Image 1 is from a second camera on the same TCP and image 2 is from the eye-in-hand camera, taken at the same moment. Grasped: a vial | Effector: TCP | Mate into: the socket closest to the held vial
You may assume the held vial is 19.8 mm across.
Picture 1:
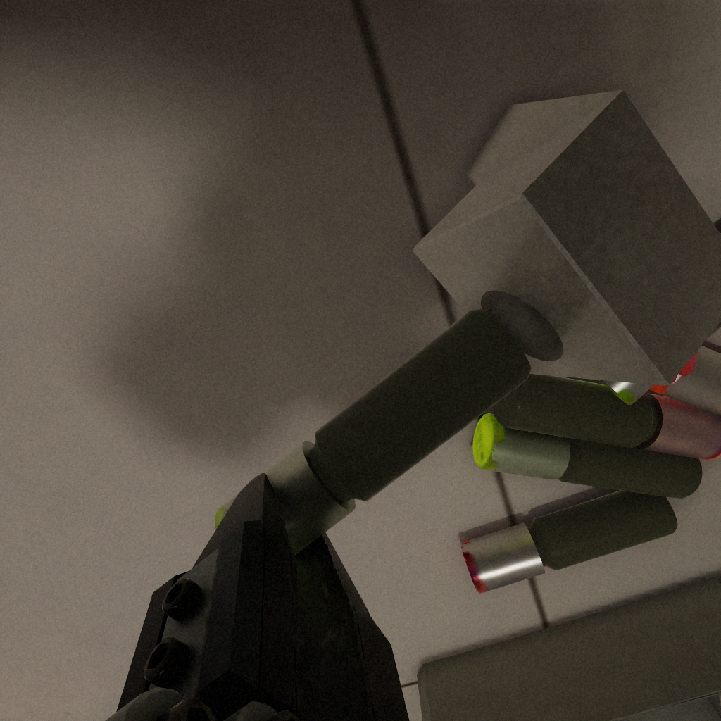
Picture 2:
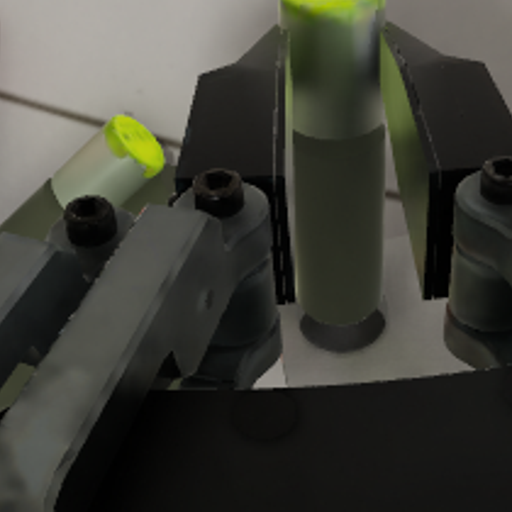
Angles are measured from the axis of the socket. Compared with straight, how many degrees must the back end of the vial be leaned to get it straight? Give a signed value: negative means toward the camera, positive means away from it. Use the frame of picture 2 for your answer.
-17°
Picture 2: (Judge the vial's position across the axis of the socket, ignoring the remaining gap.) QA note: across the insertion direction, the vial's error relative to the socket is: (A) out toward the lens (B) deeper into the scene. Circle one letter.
B
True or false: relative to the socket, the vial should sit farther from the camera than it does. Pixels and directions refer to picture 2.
False
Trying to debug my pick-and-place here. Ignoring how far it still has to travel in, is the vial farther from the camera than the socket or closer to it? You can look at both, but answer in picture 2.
Farther
